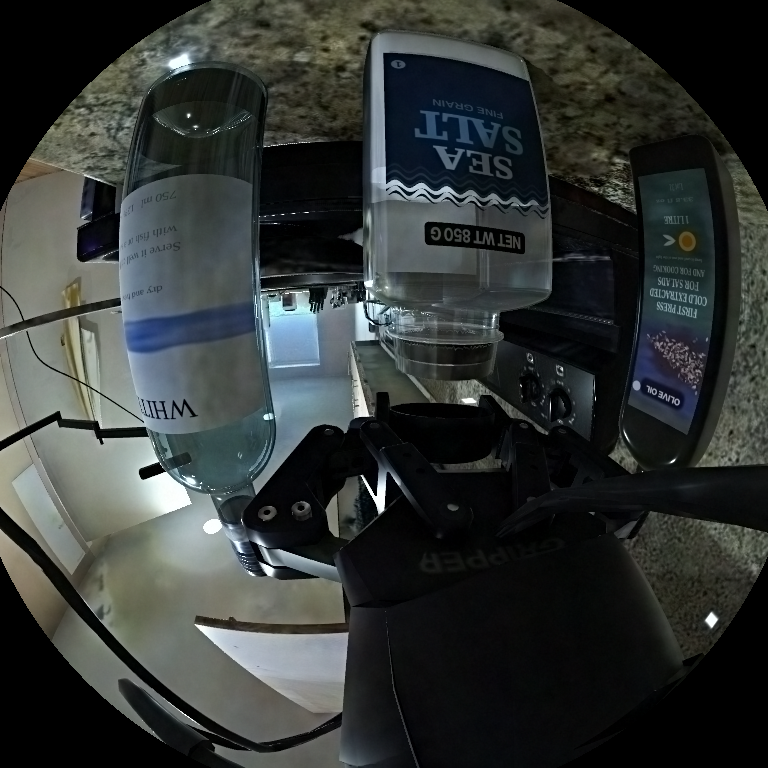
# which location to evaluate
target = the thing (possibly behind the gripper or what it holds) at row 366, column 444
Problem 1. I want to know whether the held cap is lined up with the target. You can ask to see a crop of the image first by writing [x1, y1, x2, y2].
[350, 330, 530, 510]
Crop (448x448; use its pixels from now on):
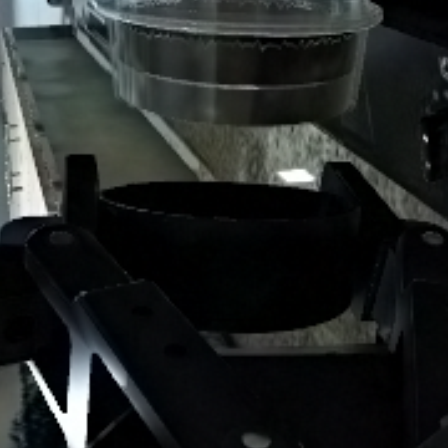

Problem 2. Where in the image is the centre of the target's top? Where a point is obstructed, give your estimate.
(235, 90)

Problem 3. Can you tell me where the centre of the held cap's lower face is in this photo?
(227, 197)

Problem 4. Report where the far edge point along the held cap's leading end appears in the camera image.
(229, 181)

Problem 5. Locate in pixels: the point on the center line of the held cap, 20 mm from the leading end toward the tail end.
(222, 291)

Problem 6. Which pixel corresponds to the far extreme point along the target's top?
(236, 63)

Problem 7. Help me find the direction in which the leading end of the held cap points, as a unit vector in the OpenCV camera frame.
[0.03, -1.00, -0.06]

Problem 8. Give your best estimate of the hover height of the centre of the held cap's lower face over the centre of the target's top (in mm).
21.9 mm

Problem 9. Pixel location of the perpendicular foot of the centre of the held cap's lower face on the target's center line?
(229, 192)

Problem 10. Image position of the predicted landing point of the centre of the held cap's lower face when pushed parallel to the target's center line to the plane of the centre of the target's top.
(233, 93)

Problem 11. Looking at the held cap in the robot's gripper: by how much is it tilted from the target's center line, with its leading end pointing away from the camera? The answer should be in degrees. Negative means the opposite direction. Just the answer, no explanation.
15

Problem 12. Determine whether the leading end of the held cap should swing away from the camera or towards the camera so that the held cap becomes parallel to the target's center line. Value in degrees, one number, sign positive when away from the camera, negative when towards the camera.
-15
